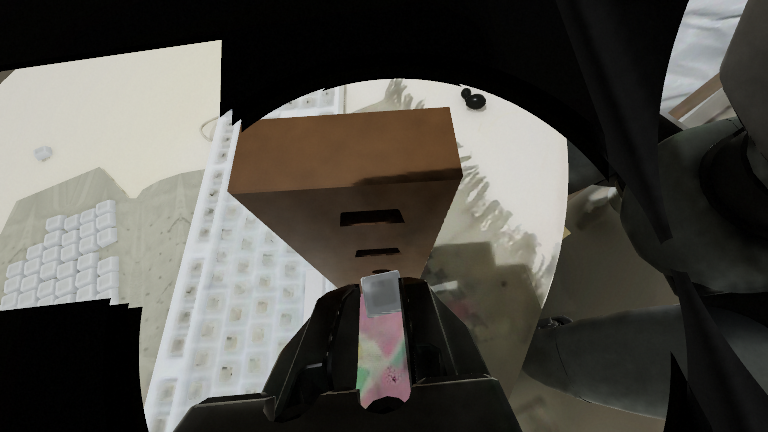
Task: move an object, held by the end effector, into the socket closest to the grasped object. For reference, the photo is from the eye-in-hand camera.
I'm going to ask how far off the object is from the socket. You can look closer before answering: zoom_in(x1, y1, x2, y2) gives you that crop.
zoom_in(310, 230, 420, 340)
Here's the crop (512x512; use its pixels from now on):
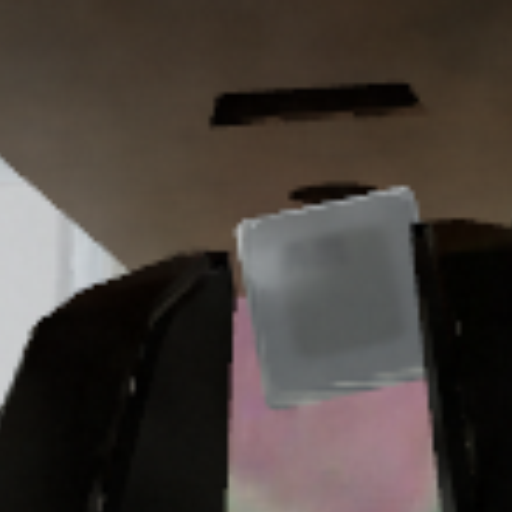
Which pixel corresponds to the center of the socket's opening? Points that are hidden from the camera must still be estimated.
(315, 105)
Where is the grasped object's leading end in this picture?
(321, 198)
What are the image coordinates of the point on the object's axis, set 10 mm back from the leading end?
(344, 316)
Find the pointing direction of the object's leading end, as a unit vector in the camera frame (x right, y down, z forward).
[-0.20, -0.92, 0.34]
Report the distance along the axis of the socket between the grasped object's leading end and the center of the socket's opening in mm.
8.3 mm
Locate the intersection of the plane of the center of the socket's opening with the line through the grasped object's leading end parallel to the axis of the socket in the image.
(317, 106)
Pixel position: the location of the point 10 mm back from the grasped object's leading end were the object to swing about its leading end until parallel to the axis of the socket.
(327, 317)
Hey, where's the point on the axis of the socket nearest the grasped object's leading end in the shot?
(319, 197)
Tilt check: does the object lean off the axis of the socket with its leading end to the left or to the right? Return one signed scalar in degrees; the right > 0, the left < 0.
-9
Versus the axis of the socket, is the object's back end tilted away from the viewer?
Yes
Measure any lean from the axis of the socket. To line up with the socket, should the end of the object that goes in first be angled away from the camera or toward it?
away
